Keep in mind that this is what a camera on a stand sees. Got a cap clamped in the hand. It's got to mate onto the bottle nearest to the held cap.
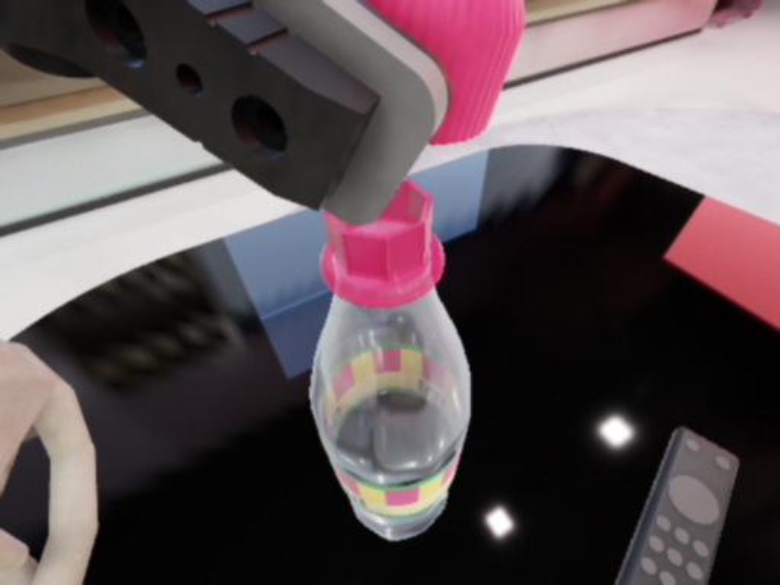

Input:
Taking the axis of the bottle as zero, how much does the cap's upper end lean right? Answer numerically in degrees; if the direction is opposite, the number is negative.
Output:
12
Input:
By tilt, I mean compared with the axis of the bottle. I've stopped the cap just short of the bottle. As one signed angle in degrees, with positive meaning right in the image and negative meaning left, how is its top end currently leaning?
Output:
12°
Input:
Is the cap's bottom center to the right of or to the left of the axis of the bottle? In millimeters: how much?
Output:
right, 4 mm
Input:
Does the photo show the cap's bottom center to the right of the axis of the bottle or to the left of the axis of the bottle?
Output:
right
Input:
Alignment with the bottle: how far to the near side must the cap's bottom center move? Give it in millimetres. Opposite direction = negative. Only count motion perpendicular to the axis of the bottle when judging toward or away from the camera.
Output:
-9
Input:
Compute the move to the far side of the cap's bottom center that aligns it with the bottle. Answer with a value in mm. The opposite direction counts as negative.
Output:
9
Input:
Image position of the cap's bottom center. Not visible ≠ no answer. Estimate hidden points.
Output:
(395, 95)
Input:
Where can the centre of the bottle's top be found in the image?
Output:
(378, 204)
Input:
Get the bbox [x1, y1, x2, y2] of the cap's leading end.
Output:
[295, 57, 489, 145]
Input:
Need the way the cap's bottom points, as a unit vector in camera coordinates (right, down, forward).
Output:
[-0.17, 0.65, 0.74]
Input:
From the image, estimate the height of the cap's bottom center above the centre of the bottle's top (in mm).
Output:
26 mm
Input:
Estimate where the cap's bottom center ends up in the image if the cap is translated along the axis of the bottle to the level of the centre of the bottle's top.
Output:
(398, 229)
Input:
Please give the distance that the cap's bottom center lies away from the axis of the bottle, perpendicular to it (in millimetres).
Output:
10 mm
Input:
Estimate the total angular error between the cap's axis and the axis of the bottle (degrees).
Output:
12°
